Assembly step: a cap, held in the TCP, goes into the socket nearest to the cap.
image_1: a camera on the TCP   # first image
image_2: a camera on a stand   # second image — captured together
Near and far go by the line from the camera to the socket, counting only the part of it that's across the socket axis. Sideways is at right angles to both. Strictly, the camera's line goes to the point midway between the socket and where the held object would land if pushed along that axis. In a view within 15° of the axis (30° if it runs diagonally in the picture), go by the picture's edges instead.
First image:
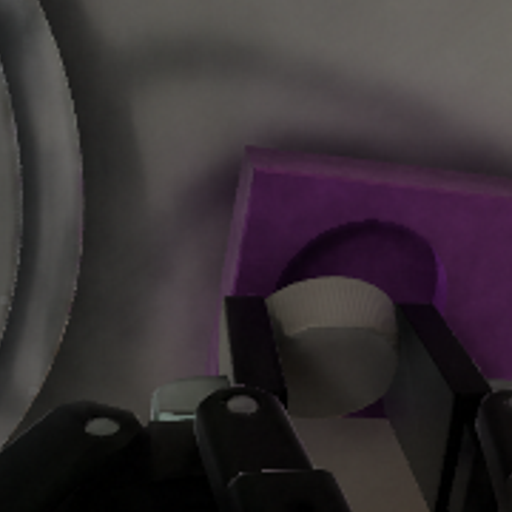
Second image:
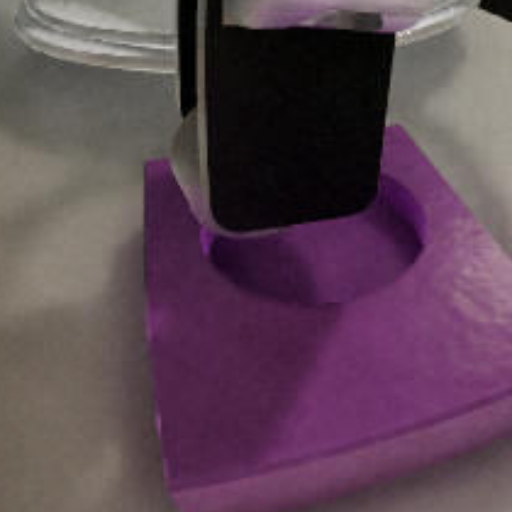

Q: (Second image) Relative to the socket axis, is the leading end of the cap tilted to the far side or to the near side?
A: Far side
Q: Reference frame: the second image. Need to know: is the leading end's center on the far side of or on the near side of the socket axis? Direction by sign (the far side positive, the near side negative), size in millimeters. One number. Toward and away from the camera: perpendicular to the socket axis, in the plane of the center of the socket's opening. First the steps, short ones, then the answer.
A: The second image: leading end at [274, 168], socket at [313, 220]
The first image: leading end at [319, 332], socket at [361, 304]
Let g be the gap along the axis, d the offset away from the second image's camera, and s the offset to the right in the second image
s ≈ -5.4 mm
In the second image it looks 8.1 mm out along the axis: 0.78 g + 0.62 d + 0.03 s = 8.1
In the first image it looks 1.1 mm out along the axis: 0.54 g - 0.61 d - 0.58 s = 1.1
Solving: g = 4.7 mm, d = 7.5 mm
Answer: +7.5
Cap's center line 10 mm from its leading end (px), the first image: [328, 374]
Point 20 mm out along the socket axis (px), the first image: [389, 361]
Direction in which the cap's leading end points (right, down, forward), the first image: [-0.04, -0.69, 0.73]
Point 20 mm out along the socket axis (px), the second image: [308, 98]
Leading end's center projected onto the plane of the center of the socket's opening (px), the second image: [276, 193]
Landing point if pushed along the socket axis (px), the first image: [314, 319]
